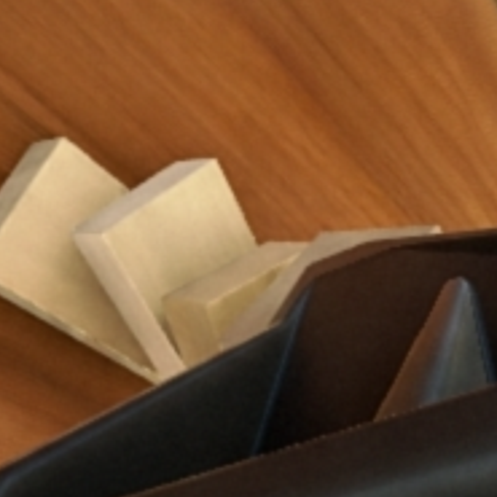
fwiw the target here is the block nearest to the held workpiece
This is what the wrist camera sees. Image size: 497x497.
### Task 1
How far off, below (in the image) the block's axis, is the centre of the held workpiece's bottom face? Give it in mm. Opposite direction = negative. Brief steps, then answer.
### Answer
Leading end at [314, 343], block at [287, 339]
Gap along the axis ≈ 6.9 mm
Pushed straight on, it lands at [289, 338]
Its miss has a component of 1.2 px up in the image
Scale that way ≈ 5.22 px/mm
Offset = 1.2 / 5.22 = 0.2 mm
So: -0.2
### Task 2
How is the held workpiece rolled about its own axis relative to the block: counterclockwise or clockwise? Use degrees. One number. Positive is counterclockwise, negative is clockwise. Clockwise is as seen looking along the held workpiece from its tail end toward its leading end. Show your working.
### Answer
Across its leading end, its midline runs from [265, 400] to [359, 292]
Matched to the block, that would run from [254, 381] to [367, 310]
So it's rolled about 17° counterclockwise
So: +17
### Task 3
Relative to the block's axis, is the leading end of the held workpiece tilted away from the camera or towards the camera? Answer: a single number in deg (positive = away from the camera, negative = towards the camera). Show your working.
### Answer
If it were straight, the held workpiece would be seen about 46° from end-on
It's seen about 39° from end-on
Its tail end leans 46 - 39 = 7° towards the camera, so its leading end points away from the camera
So: +7
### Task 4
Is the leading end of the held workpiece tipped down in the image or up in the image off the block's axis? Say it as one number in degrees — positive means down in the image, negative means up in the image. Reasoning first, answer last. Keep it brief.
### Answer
Leading end at [314, 343]
10 mm back along its center line: [350, 349]
If it were straight, that would be at [355, 351]
The difference has a component of 0.8 px up in the image
At about 5.78 px/mm, that's 0.8 / 5.78 = 0.1 mm
Its tail end leans asin(0.1 / 10) = 1° that way, so its leading end points down in the image
So: +1
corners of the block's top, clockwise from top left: [205, 304], [320, 241], [352, 366], [253, 444]
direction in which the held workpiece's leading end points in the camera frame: [-0.64, -0.08, 0.76]
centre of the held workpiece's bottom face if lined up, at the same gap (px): [313, 344]
